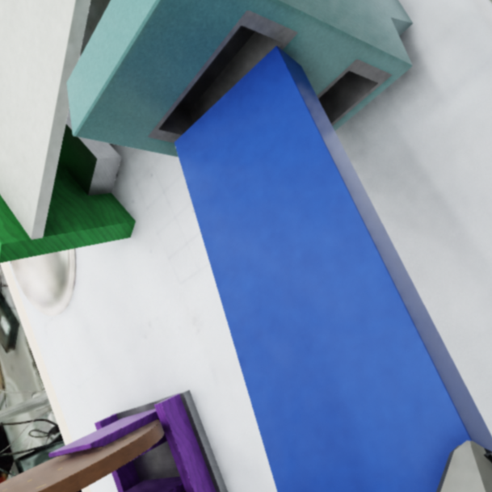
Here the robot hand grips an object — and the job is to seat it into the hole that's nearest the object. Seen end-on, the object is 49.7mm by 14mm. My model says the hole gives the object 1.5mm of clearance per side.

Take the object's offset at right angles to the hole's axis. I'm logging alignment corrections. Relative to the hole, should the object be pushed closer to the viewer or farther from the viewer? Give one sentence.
It should be pushed closer to the viewer.

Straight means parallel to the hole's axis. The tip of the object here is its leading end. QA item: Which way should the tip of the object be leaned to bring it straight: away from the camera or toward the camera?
The tip should be leaned 7° toward the camera.

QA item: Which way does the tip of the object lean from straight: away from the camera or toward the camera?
The tip leans 7° away from the camera.

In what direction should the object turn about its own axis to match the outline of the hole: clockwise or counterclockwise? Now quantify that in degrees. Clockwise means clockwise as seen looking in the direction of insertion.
13° counterclockwise

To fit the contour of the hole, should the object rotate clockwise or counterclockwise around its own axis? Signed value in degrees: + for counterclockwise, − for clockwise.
13

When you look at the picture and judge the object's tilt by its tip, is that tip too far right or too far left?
The tip is too far left.
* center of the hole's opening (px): [216, 89]
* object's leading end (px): [235, 105]
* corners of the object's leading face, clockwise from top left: [173, 142], [276, 44], [301, 65], [201, 155]
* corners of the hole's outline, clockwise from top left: [241, 25], [283, 43], [197, 138], [158, 129]
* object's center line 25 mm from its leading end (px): [256, 159]
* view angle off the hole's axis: 51°
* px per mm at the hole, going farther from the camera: 1.9
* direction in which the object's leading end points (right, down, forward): [-0.28, -0.82, 0.50]
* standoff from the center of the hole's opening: 5.3 mm
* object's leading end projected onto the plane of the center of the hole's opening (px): [231, 93]
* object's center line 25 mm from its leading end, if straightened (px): [251, 165]
